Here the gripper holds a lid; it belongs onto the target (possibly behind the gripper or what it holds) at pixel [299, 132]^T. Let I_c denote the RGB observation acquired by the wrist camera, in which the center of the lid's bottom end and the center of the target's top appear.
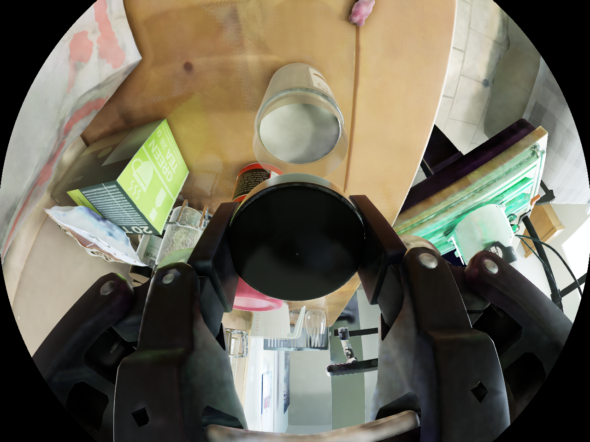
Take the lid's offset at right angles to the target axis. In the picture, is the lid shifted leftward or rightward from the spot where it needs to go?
It's shifted leftward.
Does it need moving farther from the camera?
No.
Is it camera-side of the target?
No.
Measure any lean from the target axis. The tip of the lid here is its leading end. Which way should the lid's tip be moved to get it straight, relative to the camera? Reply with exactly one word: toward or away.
toward
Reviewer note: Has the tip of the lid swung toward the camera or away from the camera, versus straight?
The tip has swung 28° away from the camera.
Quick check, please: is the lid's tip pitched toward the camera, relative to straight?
No
